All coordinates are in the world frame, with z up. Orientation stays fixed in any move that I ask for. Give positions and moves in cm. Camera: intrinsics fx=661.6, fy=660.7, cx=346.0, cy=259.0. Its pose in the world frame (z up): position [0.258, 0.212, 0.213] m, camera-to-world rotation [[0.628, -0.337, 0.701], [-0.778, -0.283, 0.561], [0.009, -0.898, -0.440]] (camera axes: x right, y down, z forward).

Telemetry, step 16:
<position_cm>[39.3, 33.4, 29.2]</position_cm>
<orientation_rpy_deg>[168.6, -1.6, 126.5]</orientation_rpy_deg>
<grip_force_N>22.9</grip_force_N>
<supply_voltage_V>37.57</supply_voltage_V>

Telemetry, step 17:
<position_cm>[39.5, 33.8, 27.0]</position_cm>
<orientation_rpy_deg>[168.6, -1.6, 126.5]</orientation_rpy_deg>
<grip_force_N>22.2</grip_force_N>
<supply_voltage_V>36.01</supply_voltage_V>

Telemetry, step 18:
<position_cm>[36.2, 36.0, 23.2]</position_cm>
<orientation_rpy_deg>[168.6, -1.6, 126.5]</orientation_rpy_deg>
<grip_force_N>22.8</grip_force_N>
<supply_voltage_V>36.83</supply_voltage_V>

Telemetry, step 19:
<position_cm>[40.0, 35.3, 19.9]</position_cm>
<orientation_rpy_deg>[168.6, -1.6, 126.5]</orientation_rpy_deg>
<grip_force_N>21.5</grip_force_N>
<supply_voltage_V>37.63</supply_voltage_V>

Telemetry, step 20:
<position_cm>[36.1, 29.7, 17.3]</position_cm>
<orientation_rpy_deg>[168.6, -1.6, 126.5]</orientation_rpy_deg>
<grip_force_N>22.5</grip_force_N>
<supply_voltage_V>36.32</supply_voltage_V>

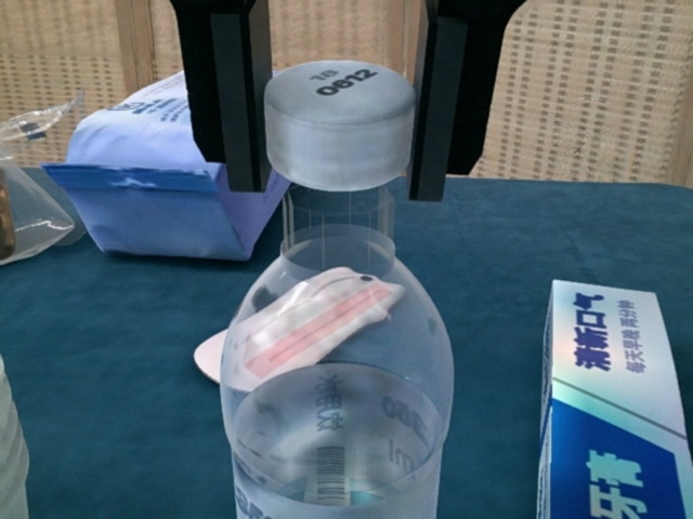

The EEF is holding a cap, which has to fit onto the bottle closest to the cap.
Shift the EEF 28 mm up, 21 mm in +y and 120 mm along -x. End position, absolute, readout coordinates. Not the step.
[24.1, 31.8, 20.1]
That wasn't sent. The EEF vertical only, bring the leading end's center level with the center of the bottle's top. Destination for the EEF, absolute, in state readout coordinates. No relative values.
[36.1, 29.7, 16.4]
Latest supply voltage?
36.32 V
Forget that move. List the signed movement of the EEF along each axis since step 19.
[-3.9, -5.6, -2.6]
